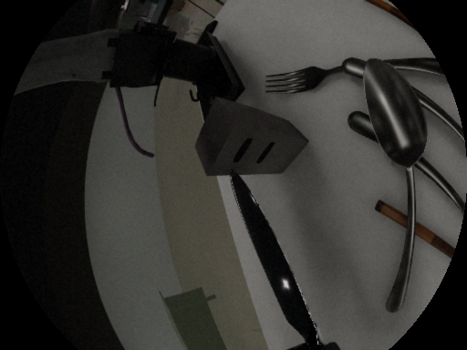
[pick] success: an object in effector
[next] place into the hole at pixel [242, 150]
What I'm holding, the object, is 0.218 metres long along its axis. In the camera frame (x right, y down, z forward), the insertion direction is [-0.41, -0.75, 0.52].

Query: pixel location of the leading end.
(230, 170)

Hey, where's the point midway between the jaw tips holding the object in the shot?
(321, 349)

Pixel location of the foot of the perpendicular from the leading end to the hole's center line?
(245, 156)

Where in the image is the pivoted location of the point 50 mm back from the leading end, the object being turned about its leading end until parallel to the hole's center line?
(269, 239)

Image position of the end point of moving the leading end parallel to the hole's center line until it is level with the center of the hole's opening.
(227, 164)

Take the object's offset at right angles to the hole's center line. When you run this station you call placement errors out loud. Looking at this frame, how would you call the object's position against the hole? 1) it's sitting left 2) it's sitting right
1

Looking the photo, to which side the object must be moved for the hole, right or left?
Right

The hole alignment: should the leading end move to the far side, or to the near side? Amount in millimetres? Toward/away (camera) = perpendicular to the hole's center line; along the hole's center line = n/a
near side, 4.8 mm

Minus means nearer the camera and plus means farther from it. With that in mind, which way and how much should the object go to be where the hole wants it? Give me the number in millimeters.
-4.8 mm

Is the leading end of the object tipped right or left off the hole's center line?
right

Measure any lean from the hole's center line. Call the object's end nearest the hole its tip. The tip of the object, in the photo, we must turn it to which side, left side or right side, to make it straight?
left

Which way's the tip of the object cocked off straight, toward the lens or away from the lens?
Away

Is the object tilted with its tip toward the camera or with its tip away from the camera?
It's tilted 4° with its tip away from the camera.

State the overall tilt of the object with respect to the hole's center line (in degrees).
5°
